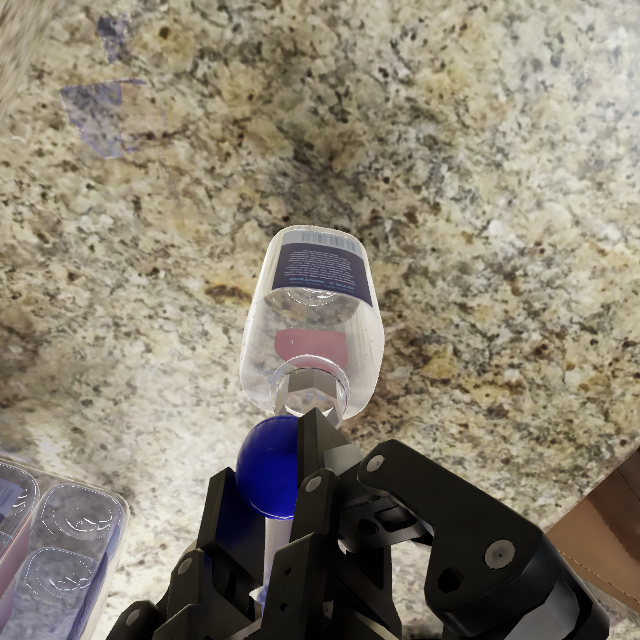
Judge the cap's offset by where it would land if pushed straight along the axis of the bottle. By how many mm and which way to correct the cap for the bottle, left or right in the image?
7.1 mm right
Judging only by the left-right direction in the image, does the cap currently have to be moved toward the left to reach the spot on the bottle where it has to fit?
No
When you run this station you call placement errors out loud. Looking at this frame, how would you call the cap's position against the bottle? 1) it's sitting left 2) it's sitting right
1
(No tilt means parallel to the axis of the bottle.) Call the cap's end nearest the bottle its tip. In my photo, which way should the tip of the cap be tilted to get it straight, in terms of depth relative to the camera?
Toward the camera
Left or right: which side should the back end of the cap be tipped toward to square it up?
Right
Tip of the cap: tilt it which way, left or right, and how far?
2.9° to the left
